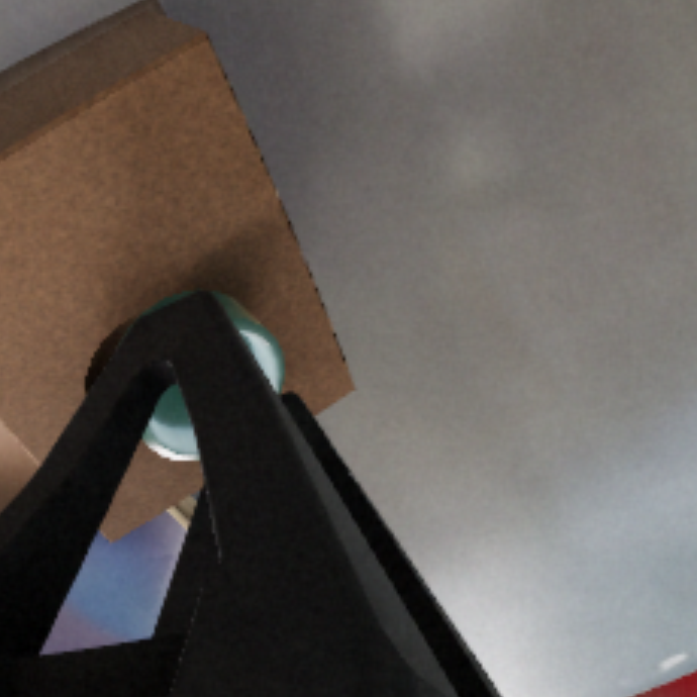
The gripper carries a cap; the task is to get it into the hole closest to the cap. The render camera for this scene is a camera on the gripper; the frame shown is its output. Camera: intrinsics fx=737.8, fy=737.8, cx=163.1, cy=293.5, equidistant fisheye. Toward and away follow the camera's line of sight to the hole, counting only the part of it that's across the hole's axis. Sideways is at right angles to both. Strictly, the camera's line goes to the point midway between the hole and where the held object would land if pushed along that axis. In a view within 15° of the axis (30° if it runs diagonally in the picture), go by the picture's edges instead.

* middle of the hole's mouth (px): (164, 375)
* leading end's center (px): (186, 361)
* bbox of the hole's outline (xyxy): [85, 303, 238, 439]
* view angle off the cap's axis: 39°
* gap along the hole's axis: 3 mm
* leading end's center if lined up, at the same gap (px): (169, 383)
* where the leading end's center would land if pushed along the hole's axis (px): (181, 353)
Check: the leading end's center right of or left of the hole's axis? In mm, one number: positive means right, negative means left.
+5
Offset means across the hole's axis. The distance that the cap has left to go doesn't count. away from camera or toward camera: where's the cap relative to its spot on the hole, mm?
toward camera, 2 mm
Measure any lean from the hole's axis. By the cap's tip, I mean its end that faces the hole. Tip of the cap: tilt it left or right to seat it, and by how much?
Right by 4°
